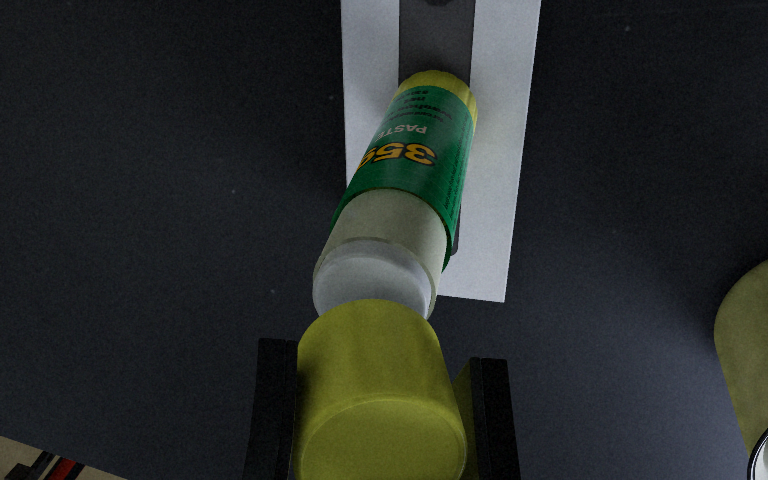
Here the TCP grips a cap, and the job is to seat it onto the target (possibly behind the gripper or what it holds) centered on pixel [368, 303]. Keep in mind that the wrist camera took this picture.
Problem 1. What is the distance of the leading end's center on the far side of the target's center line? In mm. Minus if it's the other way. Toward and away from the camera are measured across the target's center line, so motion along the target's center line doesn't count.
9.2
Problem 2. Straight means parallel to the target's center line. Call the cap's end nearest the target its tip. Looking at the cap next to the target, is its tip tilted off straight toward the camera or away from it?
Its tip is tilted off away from the camera.
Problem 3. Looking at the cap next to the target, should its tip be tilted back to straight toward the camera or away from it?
Its tip should be tilted back toward the camera.
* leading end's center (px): (368, 361)
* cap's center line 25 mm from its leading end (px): (379, 446)
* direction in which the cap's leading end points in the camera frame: [-0.10, -0.43, 0.90]
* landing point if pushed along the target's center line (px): (374, 340)
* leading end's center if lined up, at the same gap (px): (361, 323)
